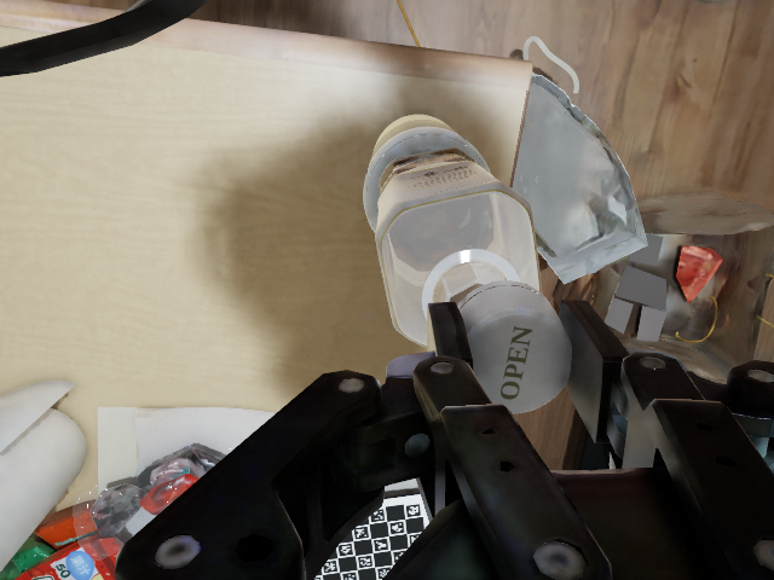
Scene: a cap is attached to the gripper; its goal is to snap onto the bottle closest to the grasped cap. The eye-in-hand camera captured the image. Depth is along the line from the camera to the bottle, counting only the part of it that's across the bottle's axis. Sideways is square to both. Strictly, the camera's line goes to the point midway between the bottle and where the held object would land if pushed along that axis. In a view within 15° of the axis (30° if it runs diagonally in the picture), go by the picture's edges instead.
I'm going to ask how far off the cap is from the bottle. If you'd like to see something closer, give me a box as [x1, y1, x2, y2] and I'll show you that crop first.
[370, 210, 570, 410]
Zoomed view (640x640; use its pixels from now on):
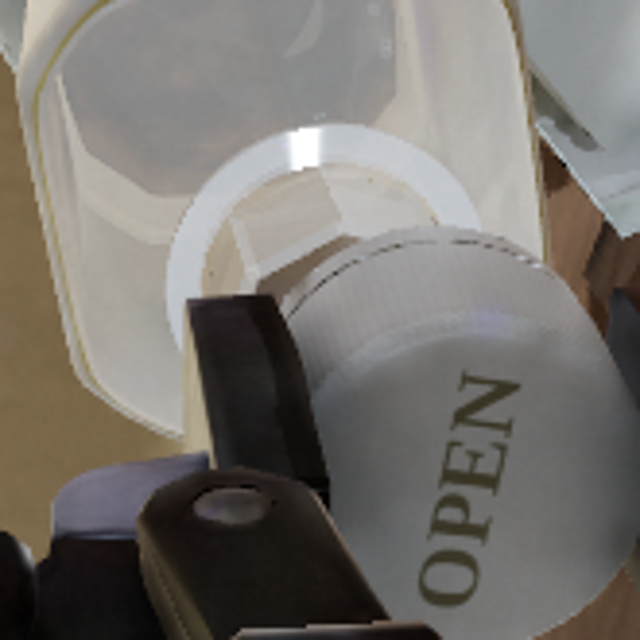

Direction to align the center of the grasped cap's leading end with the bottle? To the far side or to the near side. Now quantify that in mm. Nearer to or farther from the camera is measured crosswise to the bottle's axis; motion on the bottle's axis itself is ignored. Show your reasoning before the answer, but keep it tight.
Leading end at [424, 392], bottle at [356, 351]
Gap along the axis ≈ 6.5 mm
Pushed straight on, it lands at [411, 366]
Its miss has a component of 35.3 px to the far side
Scale that way ≈ 10.09 px/mm
Offset = 35.3 / 10.09 = 3.5 mm
Answer: near side, 3.5 mm
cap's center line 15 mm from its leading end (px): [455, 459]
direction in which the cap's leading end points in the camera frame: [0.01, -0.30, 0.95]
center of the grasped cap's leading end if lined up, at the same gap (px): [366, 377]
